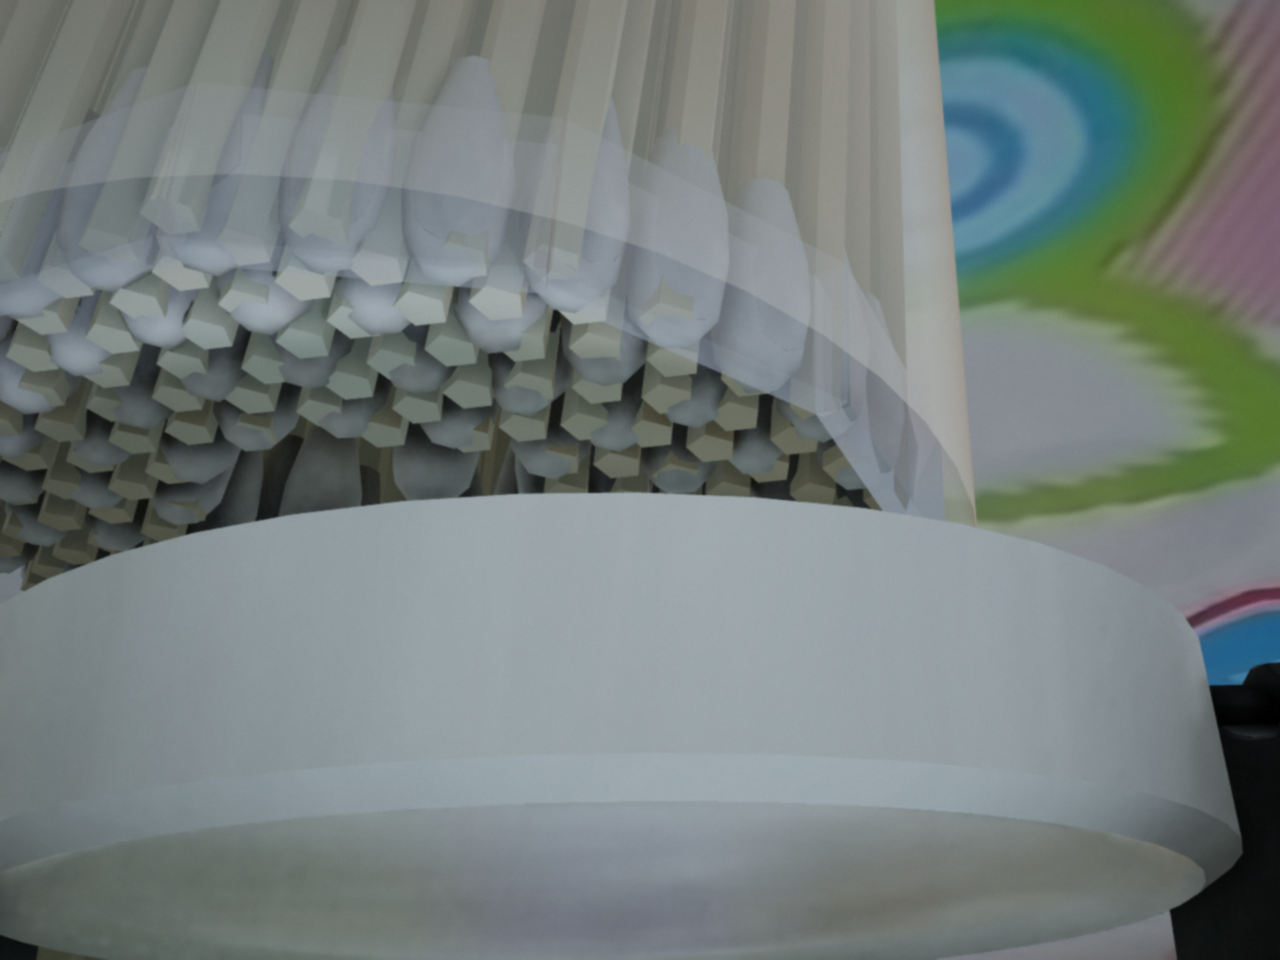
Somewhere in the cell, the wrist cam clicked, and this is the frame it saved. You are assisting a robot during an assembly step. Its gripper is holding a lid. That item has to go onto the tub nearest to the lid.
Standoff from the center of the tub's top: 6.0 mm
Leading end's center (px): (591, 723)
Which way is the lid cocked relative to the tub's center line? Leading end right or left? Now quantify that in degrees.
6° left
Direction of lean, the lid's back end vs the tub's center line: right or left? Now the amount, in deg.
6° right
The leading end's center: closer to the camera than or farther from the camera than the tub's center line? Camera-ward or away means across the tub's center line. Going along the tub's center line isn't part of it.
Farther
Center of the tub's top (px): (406, 576)
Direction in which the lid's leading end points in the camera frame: [-0.03, -0.91, 0.41]
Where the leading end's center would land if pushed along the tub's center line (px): (599, 608)
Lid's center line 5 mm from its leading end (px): (592, 830)
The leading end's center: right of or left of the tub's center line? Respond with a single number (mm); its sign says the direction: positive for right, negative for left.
9.5
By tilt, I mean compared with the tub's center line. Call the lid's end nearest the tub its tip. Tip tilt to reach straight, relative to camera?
5° away from the camera.
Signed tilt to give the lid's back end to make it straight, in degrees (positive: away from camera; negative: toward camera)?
-5°
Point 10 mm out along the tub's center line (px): (376, 778)
